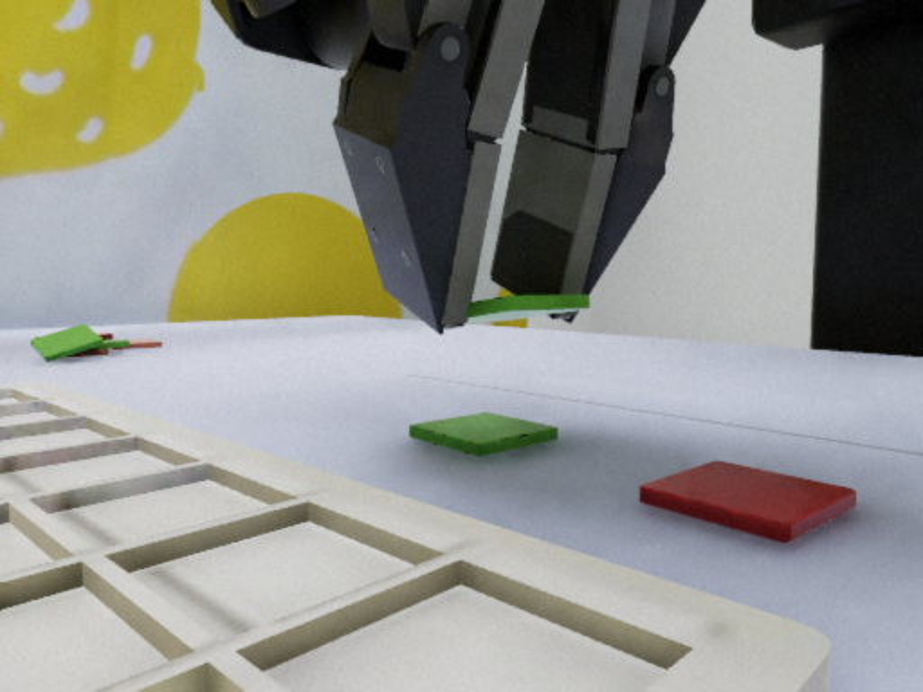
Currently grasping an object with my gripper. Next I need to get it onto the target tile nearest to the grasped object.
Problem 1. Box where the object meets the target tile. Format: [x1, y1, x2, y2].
[320, 200, 700, 580]
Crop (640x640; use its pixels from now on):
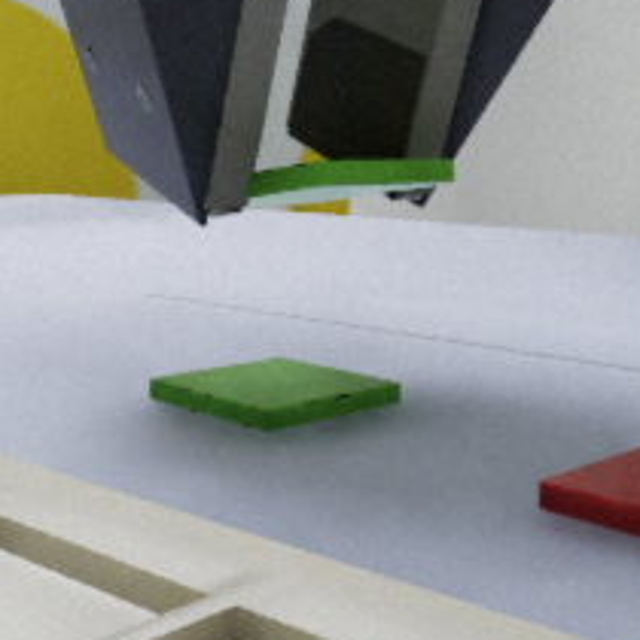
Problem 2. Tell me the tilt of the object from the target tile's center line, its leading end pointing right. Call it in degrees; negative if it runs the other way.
6
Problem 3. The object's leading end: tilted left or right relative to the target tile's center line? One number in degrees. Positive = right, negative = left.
6
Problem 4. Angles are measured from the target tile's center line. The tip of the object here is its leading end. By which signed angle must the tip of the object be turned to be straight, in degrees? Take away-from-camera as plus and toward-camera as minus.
+7°
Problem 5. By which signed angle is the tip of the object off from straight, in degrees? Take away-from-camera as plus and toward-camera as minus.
-7°
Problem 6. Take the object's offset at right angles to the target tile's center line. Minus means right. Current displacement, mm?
-6 mm
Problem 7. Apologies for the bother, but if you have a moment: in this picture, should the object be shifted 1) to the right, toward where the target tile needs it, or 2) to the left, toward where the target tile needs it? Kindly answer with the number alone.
2
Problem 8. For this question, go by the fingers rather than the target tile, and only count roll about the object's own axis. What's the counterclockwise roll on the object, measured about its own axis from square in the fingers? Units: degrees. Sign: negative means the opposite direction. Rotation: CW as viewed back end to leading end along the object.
10
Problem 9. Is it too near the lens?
Yes
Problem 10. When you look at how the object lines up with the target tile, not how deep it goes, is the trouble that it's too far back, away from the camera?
No
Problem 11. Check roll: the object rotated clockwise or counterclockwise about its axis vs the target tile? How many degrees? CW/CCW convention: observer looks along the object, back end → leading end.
Counterclockwise, 3 deg
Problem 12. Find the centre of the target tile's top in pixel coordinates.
(274, 380)
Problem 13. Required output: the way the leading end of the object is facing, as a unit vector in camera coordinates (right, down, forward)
[0.10, 1.00, -0.02]
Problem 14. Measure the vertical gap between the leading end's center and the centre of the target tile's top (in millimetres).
27 mm
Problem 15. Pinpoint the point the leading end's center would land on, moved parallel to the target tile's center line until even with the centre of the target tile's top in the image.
(315, 401)
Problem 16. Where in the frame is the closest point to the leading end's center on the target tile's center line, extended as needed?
(274, 191)
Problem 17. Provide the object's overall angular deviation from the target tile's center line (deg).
9 deg
